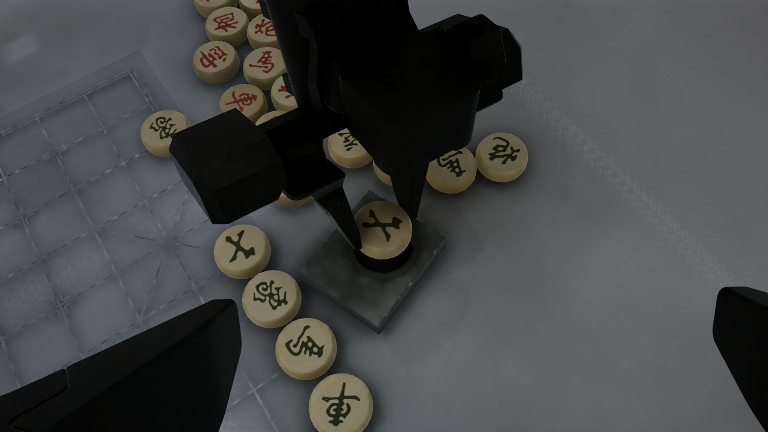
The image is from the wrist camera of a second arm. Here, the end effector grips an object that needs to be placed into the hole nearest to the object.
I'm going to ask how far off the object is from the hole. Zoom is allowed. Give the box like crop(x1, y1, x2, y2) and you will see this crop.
crop(330, 200, 440, 310)
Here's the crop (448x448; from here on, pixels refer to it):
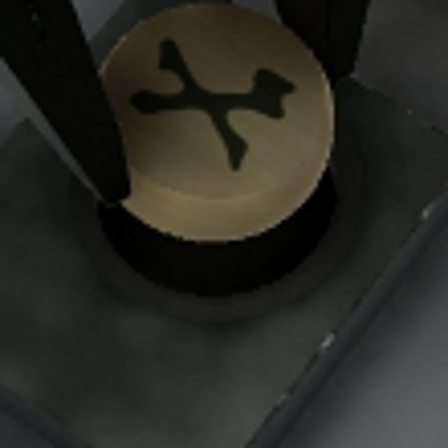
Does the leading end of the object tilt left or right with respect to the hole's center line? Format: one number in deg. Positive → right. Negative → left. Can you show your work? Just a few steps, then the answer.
Leading end at (209, 142)
10 mm back along its center line: (213, 110)
If it were straight, that would be at (205, 111)
The difference has a component of 7.3 px right
At about 6.73 px/mm, that's 7.3 / 6.73 = 1.1 mm
Its rear end leans asin(1.1 / 10) = 6° that way, so its leading end points left
Final answer: -6
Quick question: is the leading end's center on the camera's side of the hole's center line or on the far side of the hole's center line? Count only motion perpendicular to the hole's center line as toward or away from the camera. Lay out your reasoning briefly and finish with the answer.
Leading end at (209, 142), hole at (215, 184)
Gap along the axis ≈ 17.9 mm
Pushed straight in, it lands at (214, 194)
Its miss has a component of 9.1 px towards the camera
Scale that way ≈ 5.65 px/mm
Offset = 9.1 / 5.65 = 1.6 mm
Final answer: camera's side
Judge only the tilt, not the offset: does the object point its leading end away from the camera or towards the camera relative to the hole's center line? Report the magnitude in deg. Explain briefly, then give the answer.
Leading end at (209, 142)
10 mm back along its center line: (213, 110)
If it were straight, that would be at (205, 111)
The difference has a component of 0.7 px away from the camera
At about 5.93 px/mm, that's 0.7 / 5.93 = 0.1 mm
Its rear end leans asin(0.1 / 10) = 1° that way, so its leading end points towards the camera
Final answer: towards, 1°
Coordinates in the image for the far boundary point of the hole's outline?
(204, 79)
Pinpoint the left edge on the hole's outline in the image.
(94, 197)
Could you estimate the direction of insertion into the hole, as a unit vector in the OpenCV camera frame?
[0.04, 0.49, 0.87]
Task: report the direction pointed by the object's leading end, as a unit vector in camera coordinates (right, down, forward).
[-0.06, 0.51, 0.86]
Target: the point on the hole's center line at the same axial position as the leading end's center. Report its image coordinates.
(210, 132)
